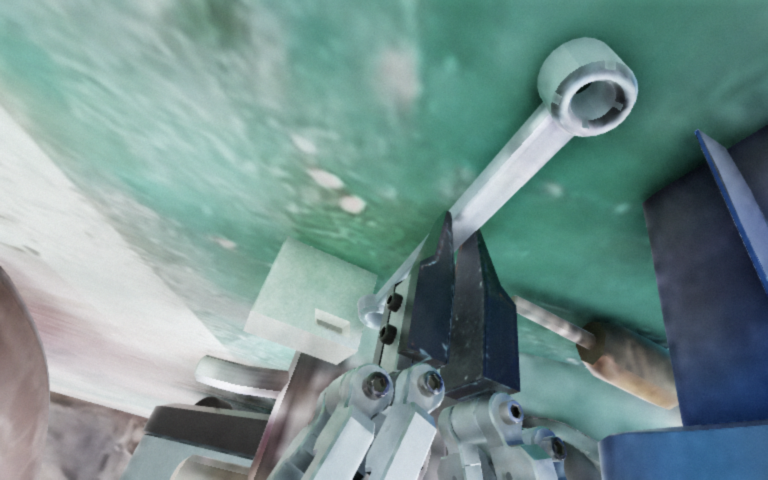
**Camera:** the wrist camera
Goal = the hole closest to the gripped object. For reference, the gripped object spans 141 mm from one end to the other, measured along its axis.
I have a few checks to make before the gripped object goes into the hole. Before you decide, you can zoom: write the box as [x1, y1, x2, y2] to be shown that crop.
[310, 270, 460, 420]
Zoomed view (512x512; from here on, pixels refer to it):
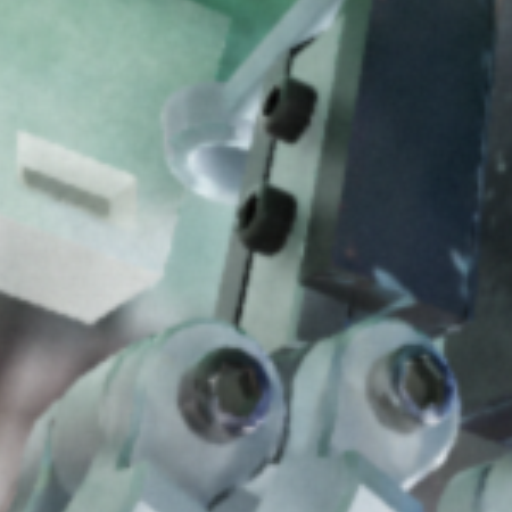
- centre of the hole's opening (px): x=75, y=181
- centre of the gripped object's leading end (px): x=201, y=177
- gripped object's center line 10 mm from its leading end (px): x=232, y=145
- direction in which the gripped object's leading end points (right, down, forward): [-0.46, 0.60, 0.65]
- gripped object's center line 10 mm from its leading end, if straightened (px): x=228, y=156
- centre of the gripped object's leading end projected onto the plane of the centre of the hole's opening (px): x=168, y=203
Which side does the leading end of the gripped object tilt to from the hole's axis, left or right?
left
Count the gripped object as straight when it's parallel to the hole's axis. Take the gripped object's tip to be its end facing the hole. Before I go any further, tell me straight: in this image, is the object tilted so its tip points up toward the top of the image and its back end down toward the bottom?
No
